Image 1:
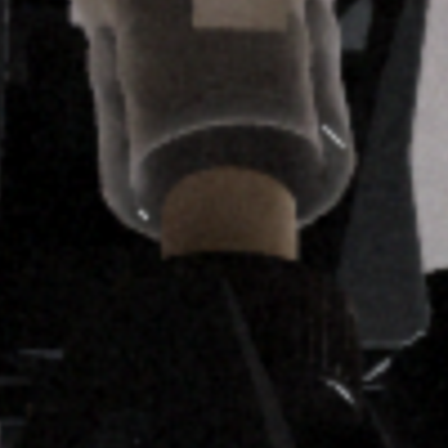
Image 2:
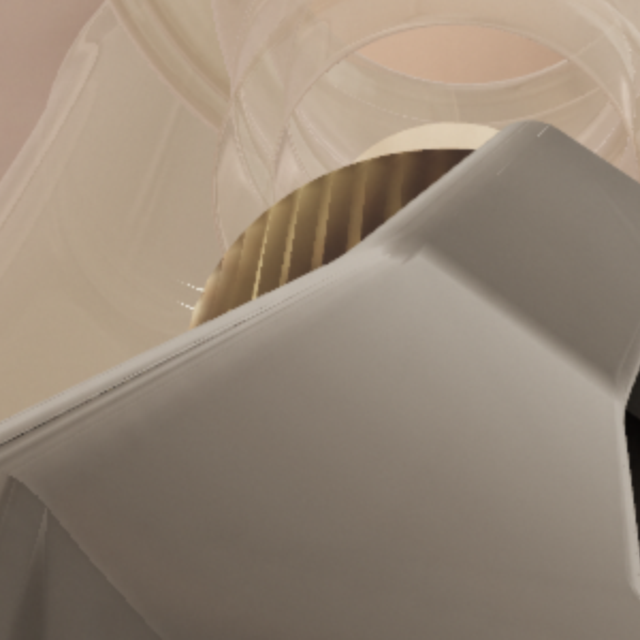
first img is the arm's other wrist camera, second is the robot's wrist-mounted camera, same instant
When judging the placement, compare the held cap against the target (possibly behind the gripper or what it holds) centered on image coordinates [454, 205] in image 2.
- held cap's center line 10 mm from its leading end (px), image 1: (228, 276)
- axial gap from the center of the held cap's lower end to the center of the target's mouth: 2.9 mm
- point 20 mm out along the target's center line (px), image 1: (246, 335)
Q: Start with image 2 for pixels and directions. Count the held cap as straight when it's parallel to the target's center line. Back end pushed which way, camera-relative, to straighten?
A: Toward the camera.
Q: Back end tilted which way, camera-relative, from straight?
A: Away from the camera.
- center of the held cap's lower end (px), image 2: (452, 228)
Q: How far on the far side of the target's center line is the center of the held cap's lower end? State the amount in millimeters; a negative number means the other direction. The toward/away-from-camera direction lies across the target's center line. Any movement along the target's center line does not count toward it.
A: +0.2
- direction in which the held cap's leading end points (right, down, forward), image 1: [0.06, -0.83, 0.55]
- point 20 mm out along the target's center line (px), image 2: (449, 364)
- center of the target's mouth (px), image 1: (228, 182)
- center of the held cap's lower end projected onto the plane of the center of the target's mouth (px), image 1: (227, 182)
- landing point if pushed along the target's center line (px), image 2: (453, 209)
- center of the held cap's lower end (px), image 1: (229, 202)
